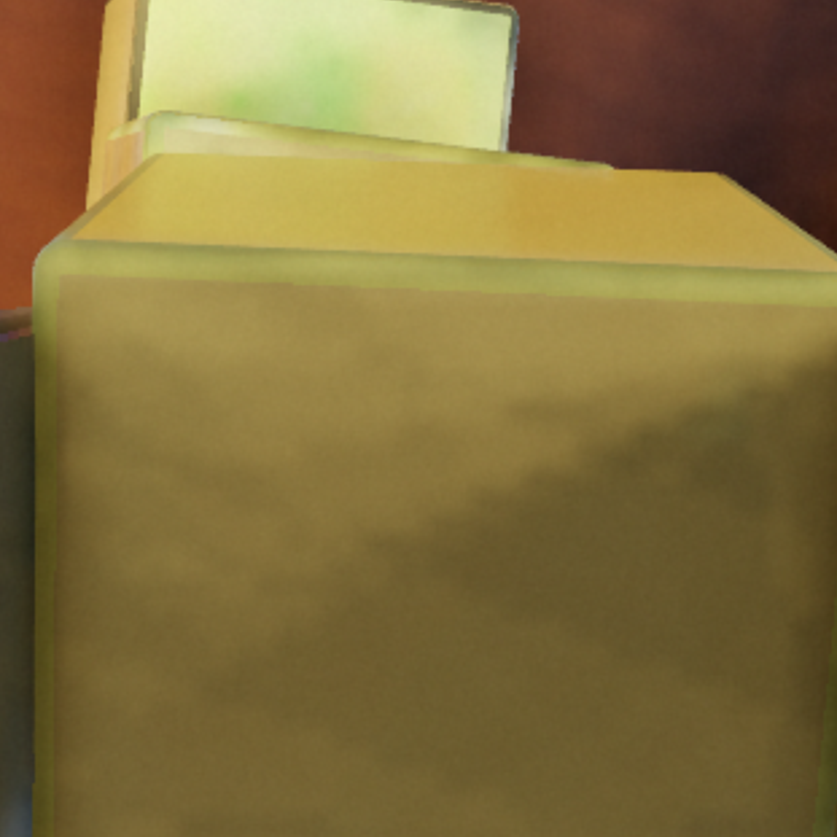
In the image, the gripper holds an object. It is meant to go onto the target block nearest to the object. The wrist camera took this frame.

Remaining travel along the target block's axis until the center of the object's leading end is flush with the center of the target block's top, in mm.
Can't tell exactly when looking along the axis: probably 11 to 23 mm. A look from the side would settle it.
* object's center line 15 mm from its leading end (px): (437, 533)
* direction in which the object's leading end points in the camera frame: [-0.01, -0.18, 0.98]
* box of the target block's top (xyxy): [95, 105, 630, 671]
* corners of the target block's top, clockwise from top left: (148, 105), (630, 160), (577, 671), (95, 652)
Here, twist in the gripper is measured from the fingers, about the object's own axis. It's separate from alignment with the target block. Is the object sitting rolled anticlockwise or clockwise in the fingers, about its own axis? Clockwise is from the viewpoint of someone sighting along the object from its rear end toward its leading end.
clockwise
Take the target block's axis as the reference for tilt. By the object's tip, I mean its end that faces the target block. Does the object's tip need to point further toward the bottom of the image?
Yes
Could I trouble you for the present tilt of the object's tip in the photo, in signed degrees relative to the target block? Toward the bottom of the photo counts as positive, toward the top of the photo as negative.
-8°
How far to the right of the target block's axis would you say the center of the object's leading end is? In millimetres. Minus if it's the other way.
0
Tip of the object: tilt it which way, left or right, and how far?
14° to the left
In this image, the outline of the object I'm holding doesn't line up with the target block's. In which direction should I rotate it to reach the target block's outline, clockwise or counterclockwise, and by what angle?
Clockwise, 4°.
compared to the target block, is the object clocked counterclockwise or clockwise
counterclockwise
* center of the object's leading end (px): (429, 439)
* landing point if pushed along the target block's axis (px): (366, 406)
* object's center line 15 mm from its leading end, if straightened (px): (519, 485)
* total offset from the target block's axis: 0 mm
